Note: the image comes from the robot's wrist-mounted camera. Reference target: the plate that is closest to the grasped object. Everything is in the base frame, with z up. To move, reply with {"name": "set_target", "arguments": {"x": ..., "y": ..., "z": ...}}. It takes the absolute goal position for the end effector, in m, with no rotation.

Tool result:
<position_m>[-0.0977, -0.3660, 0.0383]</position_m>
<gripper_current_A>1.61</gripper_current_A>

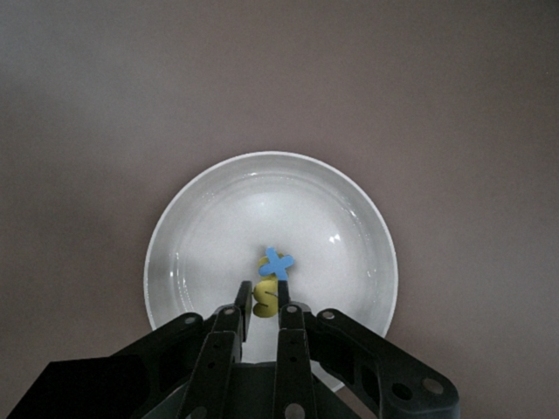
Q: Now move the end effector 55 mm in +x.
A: {"name": "set_target", "arguments": {"x": -0.0427, "y": -0.3660, "z": 0.0383}}
